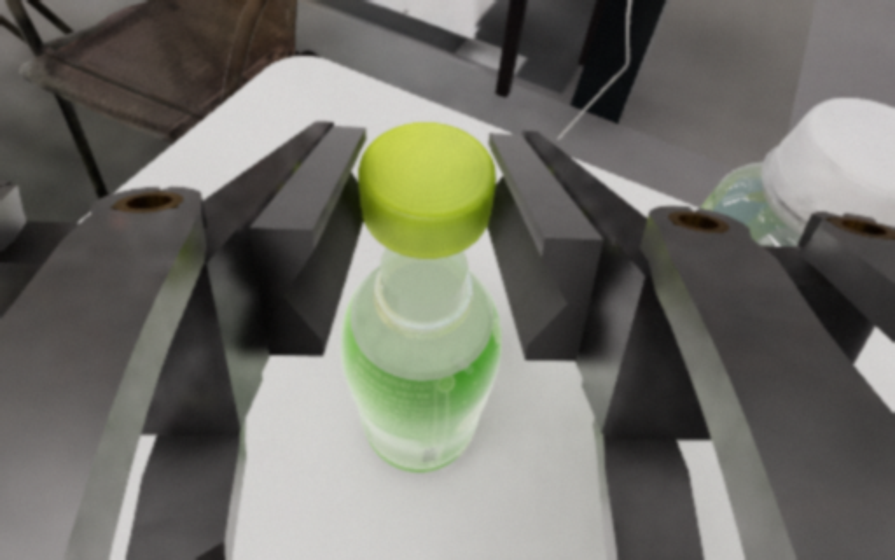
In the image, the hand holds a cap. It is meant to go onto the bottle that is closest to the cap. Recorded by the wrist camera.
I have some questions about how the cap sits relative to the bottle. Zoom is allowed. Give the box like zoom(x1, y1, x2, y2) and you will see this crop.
zoom(280, 150, 550, 420)
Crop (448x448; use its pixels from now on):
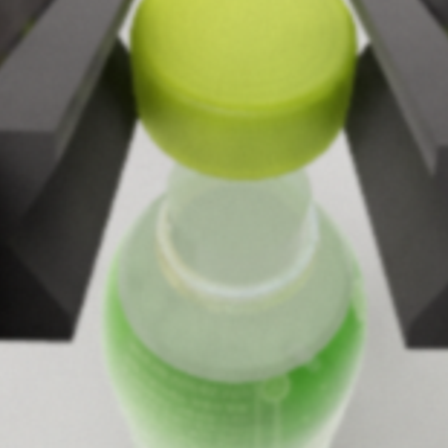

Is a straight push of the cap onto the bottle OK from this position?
Not yet. Shift the cap 2.9 mm to the far side. Then push it straight on.
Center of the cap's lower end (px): [243, 91]
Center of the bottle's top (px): [239, 190]
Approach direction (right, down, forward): [-0.06, 0.52, 0.85]
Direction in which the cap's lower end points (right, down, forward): [-0.06, 0.52, 0.85]
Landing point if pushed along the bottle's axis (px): [239, 204]
